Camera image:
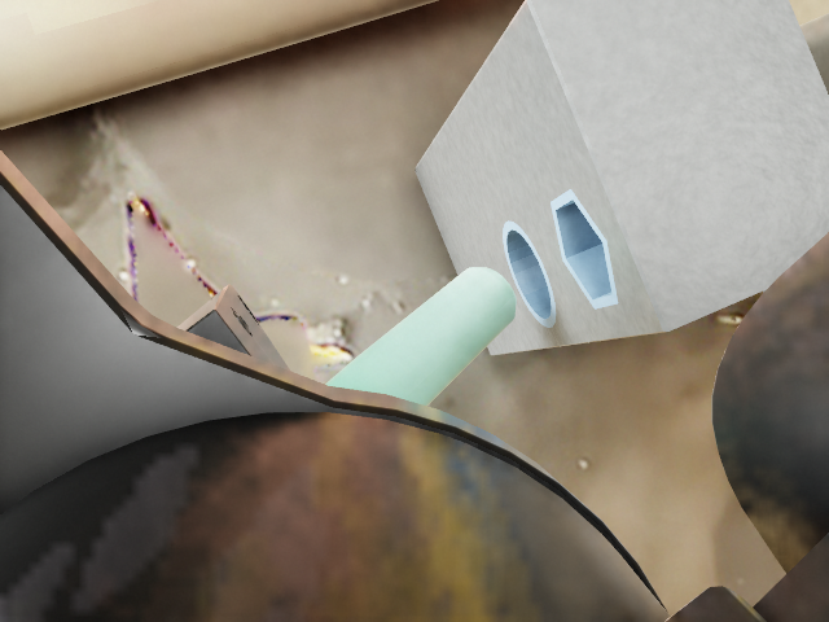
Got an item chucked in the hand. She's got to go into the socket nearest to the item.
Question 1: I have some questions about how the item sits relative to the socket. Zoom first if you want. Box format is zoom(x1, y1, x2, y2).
zoom(310, 120, 630, 440)
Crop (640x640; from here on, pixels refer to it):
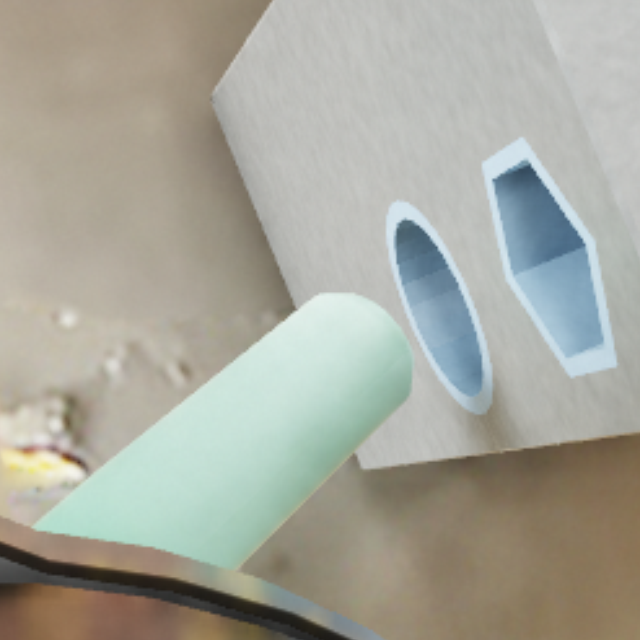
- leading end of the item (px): [381, 329]
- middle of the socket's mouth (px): [437, 308]
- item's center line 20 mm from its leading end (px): [245, 449]
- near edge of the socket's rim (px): [464, 297]
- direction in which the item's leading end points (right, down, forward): [0.70, -0.59, 0.40]
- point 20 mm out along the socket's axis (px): [264, 379]
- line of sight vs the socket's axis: 74°
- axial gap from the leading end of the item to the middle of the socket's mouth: 8.0 mm
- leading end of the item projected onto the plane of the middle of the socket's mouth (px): [452, 301]
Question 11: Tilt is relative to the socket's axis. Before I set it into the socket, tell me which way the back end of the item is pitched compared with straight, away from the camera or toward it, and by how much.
Toward the camera by 15°
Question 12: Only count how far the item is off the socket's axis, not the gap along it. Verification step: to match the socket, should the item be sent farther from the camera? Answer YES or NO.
YES
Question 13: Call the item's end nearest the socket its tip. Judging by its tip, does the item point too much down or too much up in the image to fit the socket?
up
